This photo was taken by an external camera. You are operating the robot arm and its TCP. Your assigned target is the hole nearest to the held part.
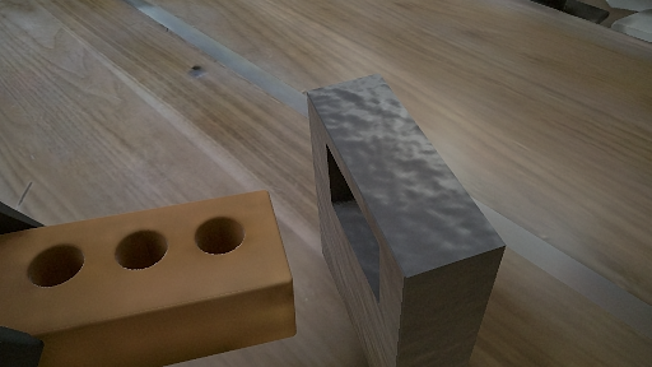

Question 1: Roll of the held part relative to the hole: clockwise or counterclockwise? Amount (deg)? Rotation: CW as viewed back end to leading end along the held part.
5 degrees counterclockwise

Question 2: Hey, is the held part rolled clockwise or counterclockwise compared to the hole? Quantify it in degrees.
5 degrees counterclockwise

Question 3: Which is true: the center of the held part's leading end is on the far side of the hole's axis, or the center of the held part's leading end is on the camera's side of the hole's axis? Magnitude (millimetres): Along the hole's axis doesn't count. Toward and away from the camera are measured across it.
Unclear from this view: somewhere between 2.0 mm to the far side and 12.0 mm to the far side. A closer look or another angle would help.

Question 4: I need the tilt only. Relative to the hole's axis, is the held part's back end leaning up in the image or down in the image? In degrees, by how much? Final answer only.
6 degrees up

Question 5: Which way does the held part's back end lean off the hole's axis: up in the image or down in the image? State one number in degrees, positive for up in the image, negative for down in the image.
6

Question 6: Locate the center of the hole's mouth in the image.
[351, 221]

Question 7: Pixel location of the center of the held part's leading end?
[282, 258]

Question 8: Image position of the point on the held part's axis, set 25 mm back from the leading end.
[217, 271]

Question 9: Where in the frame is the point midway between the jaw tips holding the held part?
[45, 294]

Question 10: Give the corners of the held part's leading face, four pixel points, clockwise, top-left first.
[268, 188], [294, 284], [297, 336], [272, 239]

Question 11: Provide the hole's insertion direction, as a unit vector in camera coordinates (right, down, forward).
[0.95, -0.27, 0.19]

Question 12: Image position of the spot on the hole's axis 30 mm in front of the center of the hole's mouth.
[277, 243]

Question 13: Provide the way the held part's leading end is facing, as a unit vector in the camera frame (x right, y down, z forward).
[0.97, -0.16, 0.20]

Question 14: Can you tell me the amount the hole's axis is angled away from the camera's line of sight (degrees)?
78

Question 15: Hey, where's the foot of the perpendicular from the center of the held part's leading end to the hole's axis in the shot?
[279, 243]

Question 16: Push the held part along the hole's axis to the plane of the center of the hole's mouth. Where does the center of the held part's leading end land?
[352, 237]

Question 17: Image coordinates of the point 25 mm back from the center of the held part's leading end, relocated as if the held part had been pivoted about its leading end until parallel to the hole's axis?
[219, 278]
